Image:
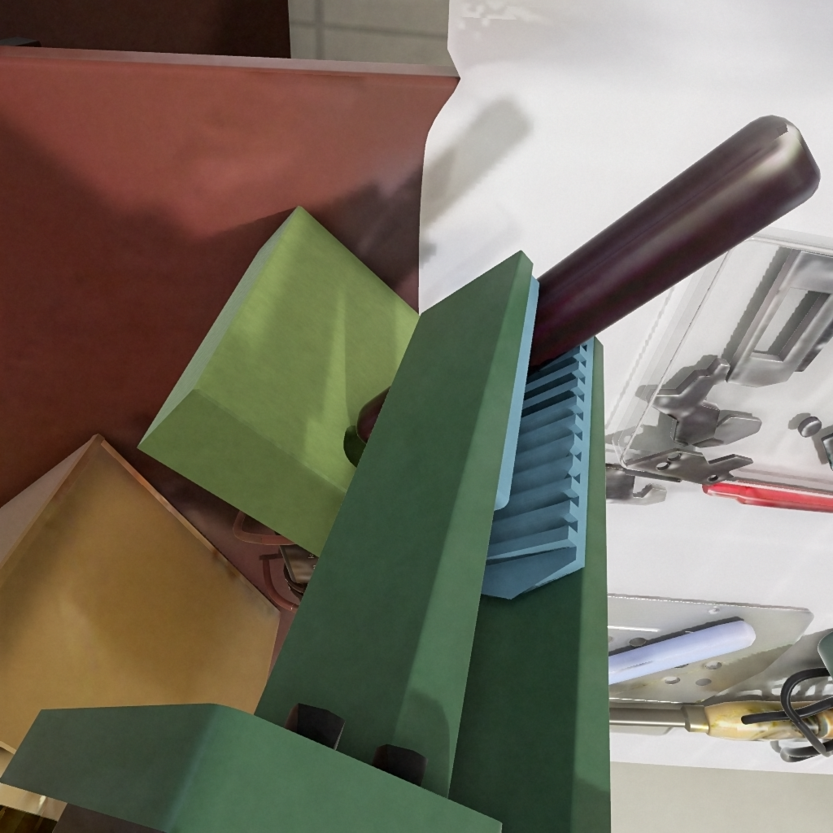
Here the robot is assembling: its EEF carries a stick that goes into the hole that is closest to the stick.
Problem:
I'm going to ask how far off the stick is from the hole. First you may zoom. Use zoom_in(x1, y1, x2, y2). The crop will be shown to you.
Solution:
zoom_in(270, 360, 440, 530)
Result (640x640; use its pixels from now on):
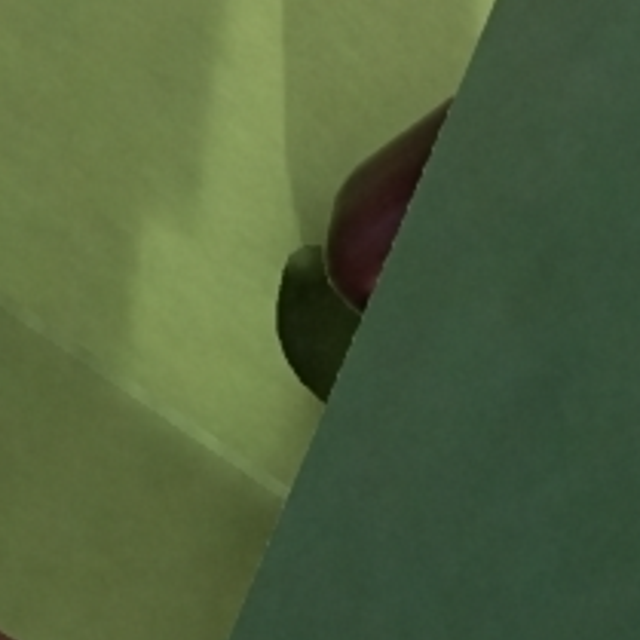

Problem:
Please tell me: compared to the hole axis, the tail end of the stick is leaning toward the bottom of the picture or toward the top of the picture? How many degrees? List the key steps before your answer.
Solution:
Leading end at x=384, y=295
10 mm back along its center line: x=511, y=209
If it were straight, that would be at x=508, y=201
The difference has a component of 7.8 px toward the bottom of the picture
At about 18.35 px/mm, that's 7.8 / 18.35 = 0.4 mm
Its tail end leans asin(0.4 / 10) = 2° that way, so its leading end points toward the top of the picture
Final answer: 2° down

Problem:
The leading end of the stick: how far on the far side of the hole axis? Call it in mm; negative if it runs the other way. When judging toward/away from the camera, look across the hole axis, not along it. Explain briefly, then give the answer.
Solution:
Leading end at x=384, y=295, hole at x=375, y=358
Gap along the axis ≈ 0.6 mm
Pushed straight in, it lands at x=377, y=301
Its miss has a component of 35.6 px further from the camera
Scale that way ≈ 9.78 px/mm
Offset = 35.6 / 9.78 = 3.6 mm
Final answer: +3.6
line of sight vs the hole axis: 56°
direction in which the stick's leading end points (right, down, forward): [-0.73, 0.49, 0.48]
